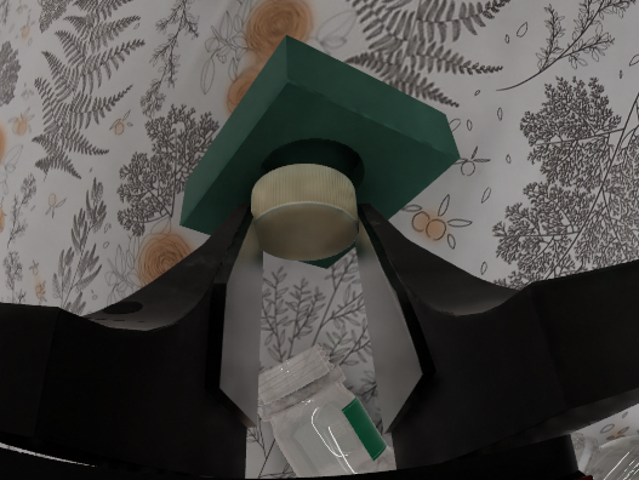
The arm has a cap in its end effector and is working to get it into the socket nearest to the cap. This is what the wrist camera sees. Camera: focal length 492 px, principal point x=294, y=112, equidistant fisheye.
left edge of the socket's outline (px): x=259, y=178
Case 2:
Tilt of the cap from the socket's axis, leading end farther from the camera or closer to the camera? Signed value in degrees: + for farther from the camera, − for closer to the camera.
0
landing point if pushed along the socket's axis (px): x=302, y=185
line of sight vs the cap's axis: 53 deg
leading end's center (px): x=303, y=197
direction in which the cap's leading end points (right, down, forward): [-0.01, -0.68, 0.73]
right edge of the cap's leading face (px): x=355, y=194
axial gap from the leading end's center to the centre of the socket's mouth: 0.5 cm
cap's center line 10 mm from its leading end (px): x=304, y=225
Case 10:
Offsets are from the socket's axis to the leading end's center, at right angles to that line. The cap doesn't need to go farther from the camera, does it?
No, it doesn't.
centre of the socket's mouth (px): x=312, y=175
